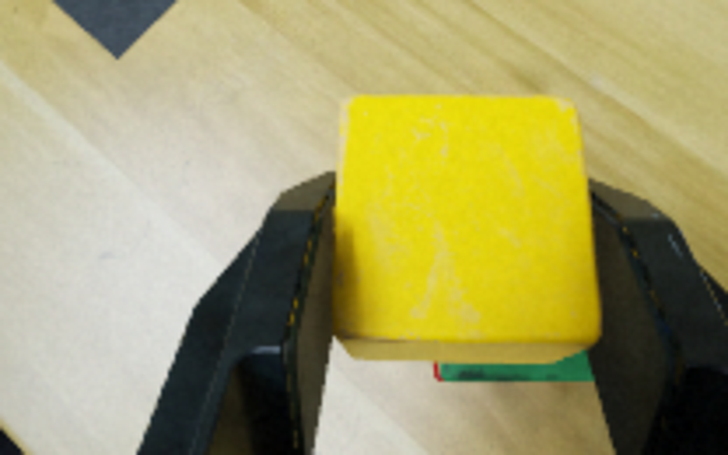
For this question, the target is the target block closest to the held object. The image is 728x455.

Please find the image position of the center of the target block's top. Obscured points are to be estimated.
(524, 289)
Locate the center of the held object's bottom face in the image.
(447, 263)
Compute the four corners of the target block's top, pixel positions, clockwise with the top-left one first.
(433, 205), (605, 201), (624, 381), (440, 383)
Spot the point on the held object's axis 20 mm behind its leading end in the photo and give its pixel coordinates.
(453, 239)
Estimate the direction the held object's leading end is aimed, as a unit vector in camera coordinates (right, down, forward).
[0.04, 0.39, 0.92]
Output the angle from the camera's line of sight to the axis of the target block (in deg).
9
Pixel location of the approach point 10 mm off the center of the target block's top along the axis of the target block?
(531, 287)
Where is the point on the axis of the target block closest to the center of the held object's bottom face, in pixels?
(536, 286)
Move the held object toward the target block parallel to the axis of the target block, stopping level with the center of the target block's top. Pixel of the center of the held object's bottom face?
(445, 268)
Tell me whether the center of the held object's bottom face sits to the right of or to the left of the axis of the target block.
left
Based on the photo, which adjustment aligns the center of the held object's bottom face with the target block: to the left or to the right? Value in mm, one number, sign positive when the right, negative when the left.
18.2
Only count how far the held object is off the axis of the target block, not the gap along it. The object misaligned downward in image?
No
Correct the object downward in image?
Yes
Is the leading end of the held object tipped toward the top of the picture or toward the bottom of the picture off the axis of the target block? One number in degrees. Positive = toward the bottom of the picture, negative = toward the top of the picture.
8
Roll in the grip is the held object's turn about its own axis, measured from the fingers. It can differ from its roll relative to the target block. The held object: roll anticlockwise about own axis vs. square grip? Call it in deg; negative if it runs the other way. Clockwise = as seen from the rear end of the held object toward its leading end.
1
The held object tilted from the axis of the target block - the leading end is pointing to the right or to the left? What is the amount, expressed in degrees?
2 degrees left
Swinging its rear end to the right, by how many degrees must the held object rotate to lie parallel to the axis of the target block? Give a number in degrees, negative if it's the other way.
-2
